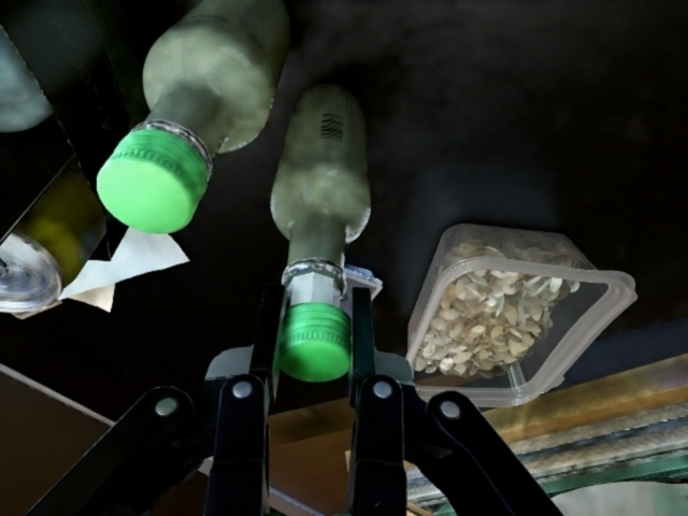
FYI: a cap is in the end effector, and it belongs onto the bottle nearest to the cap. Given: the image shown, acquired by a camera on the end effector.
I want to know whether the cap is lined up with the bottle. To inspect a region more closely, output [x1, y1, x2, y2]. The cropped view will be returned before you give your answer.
[270, 260, 390, 380]
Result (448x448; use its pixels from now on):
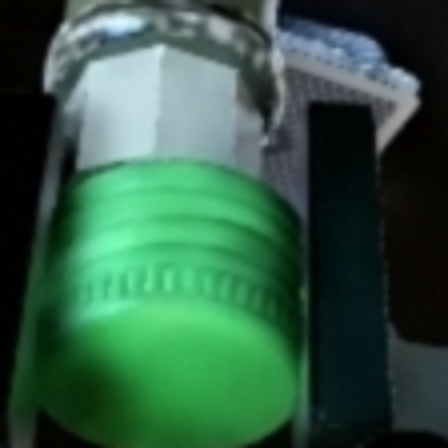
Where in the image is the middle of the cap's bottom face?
(177,235)
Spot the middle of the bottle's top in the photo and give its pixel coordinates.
(152,223)
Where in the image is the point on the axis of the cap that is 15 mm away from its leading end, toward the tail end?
(170,370)
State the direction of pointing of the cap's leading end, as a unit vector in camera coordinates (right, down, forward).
[-0.01, -0.69, 0.72]
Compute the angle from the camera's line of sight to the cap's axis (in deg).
53°
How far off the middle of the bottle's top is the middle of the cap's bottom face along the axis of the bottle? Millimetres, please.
1.1 mm
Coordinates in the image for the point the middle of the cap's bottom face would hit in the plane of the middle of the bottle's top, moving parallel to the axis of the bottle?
(177,225)
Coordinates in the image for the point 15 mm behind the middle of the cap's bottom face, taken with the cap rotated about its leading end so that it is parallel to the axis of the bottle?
(167,370)
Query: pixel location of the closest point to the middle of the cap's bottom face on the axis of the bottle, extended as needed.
(152,232)
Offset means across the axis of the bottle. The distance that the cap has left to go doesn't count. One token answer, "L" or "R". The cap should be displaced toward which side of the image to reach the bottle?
L
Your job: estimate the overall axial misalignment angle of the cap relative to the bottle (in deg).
1°
